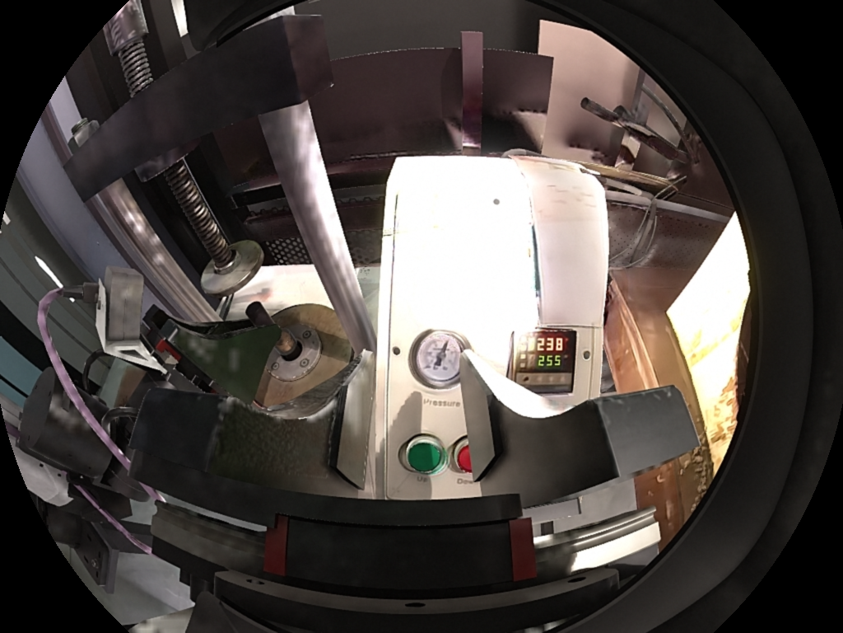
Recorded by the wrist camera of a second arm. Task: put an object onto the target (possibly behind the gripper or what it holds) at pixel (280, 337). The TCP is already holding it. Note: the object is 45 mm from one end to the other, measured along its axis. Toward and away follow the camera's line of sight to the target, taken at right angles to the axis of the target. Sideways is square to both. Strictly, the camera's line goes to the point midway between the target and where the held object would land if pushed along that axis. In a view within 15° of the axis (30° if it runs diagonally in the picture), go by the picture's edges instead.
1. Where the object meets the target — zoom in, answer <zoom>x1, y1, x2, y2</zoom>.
<zoom>220, 270, 320, 370</zoom>
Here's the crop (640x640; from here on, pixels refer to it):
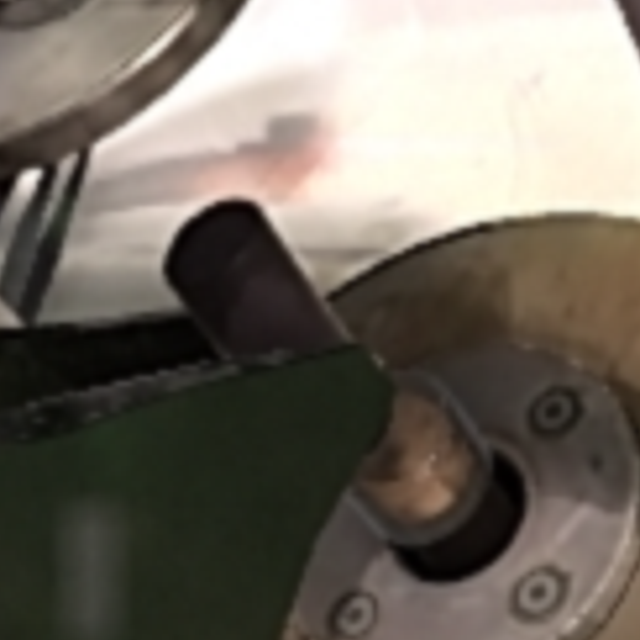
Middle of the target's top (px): (385, 429)
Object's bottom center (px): (348, 428)
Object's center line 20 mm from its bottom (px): (289, 349)
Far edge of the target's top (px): (352, 388)
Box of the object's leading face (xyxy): [301, 383, 395, 473]
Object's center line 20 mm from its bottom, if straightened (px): (292, 357)
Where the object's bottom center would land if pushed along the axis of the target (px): (362, 446)

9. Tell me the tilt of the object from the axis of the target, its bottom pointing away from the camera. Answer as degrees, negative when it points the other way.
-6

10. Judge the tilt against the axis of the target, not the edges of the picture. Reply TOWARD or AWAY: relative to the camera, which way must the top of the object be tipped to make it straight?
TOWARD
